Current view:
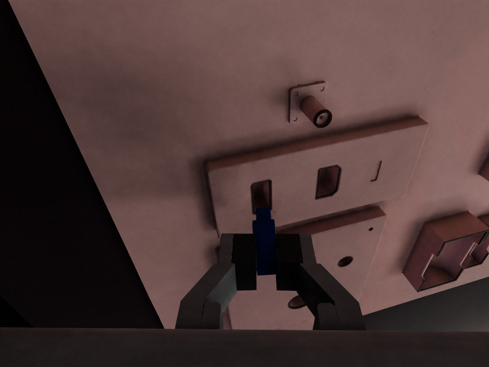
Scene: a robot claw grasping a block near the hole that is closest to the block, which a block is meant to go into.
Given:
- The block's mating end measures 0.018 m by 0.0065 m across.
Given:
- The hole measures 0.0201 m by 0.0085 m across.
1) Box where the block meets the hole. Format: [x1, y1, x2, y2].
[180, 130, 340, 290]
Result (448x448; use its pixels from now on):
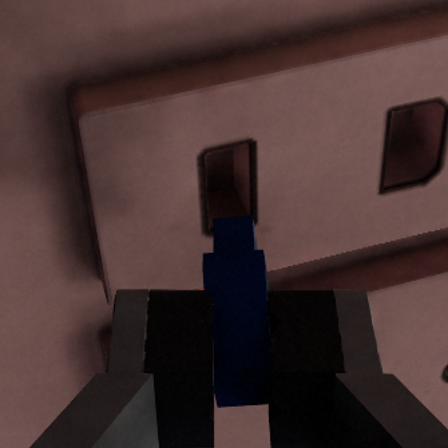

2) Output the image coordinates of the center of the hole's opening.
(229, 189)

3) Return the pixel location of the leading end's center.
(239, 254)

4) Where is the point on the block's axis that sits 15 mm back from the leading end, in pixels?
(242, 326)

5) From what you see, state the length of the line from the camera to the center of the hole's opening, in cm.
16.7 cm

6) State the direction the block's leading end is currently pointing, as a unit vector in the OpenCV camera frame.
[0.02, -0.66, 0.75]

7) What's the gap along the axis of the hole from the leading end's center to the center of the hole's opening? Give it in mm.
18.6 mm

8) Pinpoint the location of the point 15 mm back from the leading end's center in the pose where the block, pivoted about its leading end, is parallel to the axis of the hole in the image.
(269, 323)

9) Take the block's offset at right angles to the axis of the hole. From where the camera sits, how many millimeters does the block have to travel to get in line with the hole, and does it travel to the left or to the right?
3.1 mm, to the right

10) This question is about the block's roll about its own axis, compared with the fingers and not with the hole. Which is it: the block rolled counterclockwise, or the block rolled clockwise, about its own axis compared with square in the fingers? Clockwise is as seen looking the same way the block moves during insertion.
counterclockwise

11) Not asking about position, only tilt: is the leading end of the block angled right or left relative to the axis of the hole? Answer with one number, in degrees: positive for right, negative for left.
16

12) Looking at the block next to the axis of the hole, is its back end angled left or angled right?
left

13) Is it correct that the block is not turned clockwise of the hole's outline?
Yes

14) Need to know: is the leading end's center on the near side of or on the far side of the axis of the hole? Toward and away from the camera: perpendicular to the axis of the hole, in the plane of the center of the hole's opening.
near side

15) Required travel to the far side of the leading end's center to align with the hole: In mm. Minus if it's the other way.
4.2

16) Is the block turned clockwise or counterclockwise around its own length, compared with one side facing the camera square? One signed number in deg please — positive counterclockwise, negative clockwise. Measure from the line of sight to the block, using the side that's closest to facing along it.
6
